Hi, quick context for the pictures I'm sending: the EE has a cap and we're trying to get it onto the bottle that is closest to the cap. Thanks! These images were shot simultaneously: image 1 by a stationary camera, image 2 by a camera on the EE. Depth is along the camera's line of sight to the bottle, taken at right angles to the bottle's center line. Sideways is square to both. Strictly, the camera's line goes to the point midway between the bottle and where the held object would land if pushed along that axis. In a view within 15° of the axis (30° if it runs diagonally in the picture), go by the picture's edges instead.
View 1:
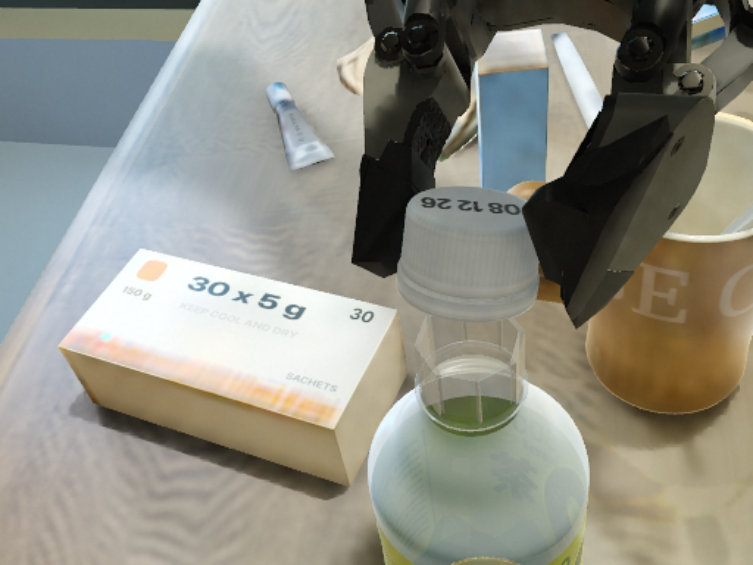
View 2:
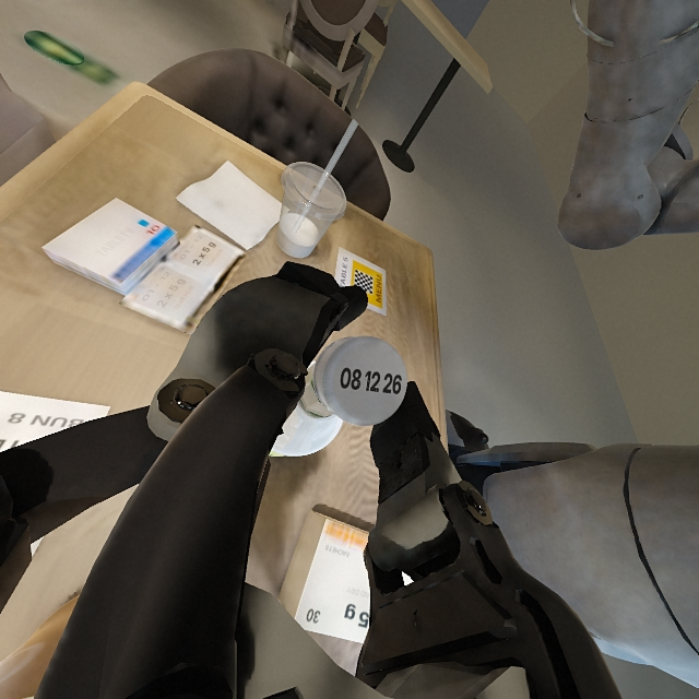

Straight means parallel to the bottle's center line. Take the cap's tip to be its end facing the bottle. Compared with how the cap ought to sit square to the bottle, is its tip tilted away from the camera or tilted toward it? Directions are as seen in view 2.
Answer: Away from the camera
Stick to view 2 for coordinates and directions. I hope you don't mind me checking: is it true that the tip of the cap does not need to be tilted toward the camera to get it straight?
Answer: No
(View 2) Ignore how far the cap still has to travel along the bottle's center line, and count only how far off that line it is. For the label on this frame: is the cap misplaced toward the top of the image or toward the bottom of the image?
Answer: Bottom
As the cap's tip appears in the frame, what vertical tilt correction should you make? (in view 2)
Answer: Tip tilted down
